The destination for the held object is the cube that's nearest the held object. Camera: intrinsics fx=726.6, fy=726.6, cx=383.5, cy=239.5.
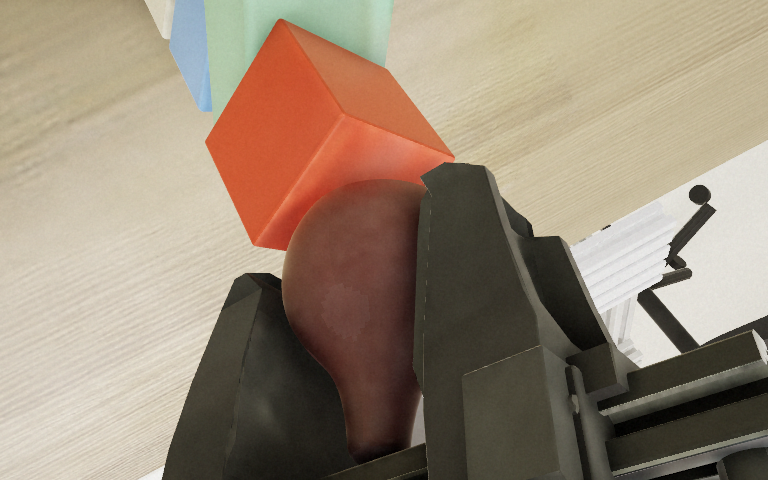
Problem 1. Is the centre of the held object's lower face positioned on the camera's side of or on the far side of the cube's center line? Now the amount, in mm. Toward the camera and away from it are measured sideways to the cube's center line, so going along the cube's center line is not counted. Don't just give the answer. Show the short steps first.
Leading end at (384, 237), cube at (359, 200)
Gap along the axis ≈ 9.4 mm
Pushed straight on, it lands at (361, 200)
Its miss has a component of 0.9 px away from the camera
Scale that way ≈ 3.52 px/mm
Offset = 0.9 / 3.52 = 0.3 mm
Final answer: Far side, 0.3 mm
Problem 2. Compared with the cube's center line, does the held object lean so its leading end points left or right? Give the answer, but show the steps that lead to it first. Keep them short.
Leading end at (384, 237)
30 mm back along its center line: (380, 398)
If it were straight, that would be at (474, 381)
The difference has a component of 87.7 px left
At about 6.96 px/mm, that's 87.7 / 6.96 = 12.6 mm
Its back end leans asin(12.6 / 30) = 25° that way, so its leading end points right
Final answer: Right
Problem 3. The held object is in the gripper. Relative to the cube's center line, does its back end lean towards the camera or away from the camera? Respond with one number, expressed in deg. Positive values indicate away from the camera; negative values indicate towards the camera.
-11
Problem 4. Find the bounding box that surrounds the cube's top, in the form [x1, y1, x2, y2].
[251, 114, 461, 265]
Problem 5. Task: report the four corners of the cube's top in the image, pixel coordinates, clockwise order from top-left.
(343, 114), (461, 154), (371, 265), (251, 248)
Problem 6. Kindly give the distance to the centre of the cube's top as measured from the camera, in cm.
12.8 cm
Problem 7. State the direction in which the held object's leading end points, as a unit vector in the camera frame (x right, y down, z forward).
[0.02, -0.77, 0.64]
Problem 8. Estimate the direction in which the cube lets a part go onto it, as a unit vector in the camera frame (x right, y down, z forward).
[-0.43, -0.70, 0.57]
